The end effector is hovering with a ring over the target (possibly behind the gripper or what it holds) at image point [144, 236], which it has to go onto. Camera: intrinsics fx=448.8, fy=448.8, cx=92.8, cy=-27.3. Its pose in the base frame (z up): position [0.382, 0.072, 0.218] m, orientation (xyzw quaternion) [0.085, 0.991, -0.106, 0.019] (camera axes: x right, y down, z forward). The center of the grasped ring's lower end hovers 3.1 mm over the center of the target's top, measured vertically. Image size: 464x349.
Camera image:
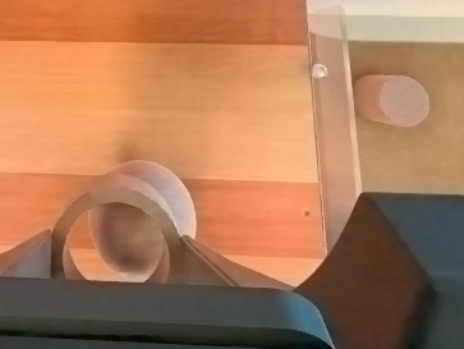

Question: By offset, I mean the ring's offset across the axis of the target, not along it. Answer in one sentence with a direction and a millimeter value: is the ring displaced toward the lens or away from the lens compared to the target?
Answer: It is displaced 1.0 mm toward the lens.
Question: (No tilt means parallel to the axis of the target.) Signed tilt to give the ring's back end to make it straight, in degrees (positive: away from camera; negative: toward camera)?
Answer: -2.4°
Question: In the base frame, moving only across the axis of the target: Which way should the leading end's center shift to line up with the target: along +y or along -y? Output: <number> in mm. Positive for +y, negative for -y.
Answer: 2.0
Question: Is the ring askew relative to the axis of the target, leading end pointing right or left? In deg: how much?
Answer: 0.4° left
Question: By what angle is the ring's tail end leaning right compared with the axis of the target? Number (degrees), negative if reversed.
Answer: 0.4
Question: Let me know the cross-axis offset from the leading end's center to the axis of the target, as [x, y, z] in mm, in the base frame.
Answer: [-9.5, 2.0, 0.0]
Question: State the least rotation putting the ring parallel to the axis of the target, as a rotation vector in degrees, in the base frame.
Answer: [2, 0, 0]
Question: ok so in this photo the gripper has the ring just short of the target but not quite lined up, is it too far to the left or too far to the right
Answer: too far to the left
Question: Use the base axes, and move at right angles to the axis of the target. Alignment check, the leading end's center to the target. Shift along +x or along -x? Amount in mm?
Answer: 9.5 mm -x
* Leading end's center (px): (115, 238)
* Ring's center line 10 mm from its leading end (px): (115, 251)
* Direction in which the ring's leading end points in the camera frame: [0.05, 0.17, 0.99]
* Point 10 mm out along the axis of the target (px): (146, 248)
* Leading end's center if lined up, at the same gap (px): (144, 240)
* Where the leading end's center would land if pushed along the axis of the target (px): (115, 234)
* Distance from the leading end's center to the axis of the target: 9.7 mm
